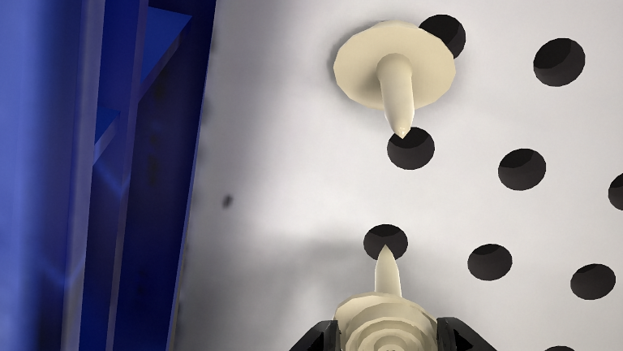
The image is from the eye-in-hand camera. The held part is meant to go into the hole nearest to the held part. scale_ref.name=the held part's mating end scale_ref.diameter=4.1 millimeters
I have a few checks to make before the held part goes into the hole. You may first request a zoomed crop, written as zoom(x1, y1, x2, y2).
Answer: zoom(320, 180, 470, 330)
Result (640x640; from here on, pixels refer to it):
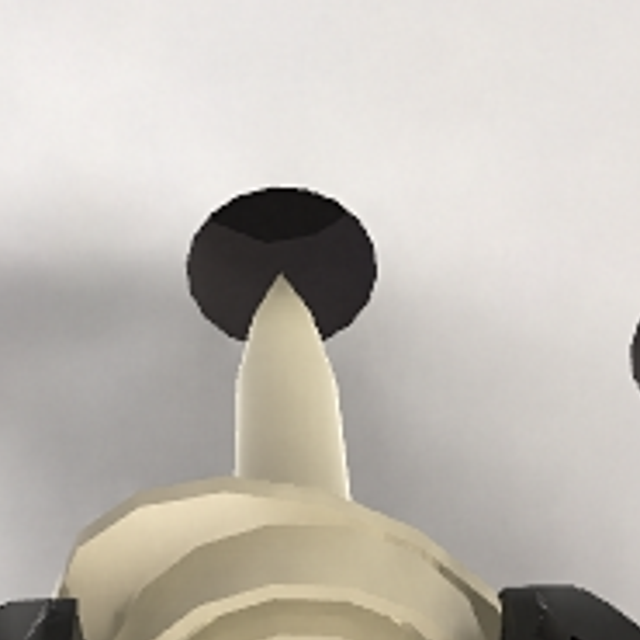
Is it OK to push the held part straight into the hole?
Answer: Yes. It's lined up and straight, so slide it straight in.
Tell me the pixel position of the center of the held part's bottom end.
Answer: (280, 272)
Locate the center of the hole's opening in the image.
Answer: (281, 269)
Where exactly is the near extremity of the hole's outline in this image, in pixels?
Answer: (277, 186)
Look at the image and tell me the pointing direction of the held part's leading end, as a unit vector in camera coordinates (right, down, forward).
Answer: [0.06, -0.45, 0.89]
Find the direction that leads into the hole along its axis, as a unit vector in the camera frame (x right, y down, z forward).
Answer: [0.06, -0.45, 0.89]
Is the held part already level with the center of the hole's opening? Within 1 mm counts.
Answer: yes
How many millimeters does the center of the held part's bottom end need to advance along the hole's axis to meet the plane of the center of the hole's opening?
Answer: 0.4 mm
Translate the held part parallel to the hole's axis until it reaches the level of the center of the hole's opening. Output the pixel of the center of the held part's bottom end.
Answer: (280, 268)
